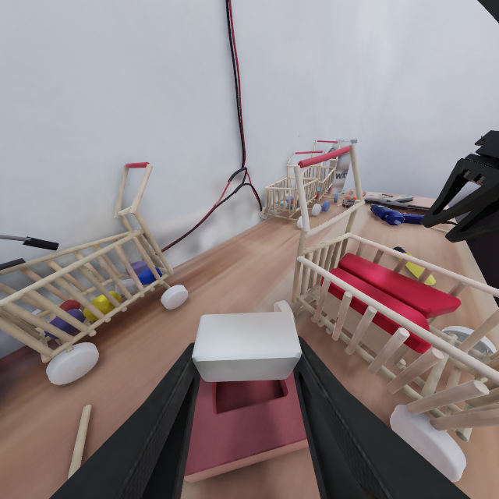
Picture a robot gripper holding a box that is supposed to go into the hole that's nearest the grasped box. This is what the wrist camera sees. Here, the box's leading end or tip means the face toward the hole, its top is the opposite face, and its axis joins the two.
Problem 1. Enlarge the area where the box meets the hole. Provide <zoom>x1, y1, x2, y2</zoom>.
<zoom>180, 300, 330, 450</zoom>
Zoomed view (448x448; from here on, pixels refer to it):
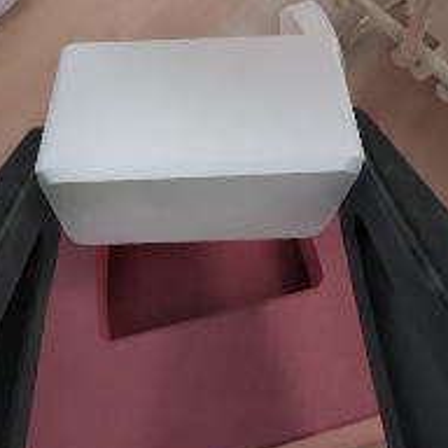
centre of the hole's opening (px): (205, 250)
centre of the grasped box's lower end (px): (200, 176)
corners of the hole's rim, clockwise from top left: (96, 219), (292, 174), (326, 284), (95, 345)
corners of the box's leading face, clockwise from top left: (95, 124), (303, 116), (325, 239), (76, 249)
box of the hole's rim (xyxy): [95, 174, 326, 345]
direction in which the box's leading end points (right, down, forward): [0.03, 0.81, 0.59]
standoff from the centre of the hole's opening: 36 mm
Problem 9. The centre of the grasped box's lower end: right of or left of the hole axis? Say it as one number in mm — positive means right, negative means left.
0
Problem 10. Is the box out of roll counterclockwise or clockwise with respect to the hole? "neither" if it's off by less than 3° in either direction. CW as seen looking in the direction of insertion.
clockwise
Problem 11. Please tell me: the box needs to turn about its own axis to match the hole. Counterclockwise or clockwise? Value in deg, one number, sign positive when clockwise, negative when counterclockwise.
-9
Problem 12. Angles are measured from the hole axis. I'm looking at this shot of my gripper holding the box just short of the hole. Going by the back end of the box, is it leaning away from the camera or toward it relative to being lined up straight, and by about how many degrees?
Toward the camera, 5°
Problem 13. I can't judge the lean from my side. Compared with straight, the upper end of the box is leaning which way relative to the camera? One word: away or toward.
toward
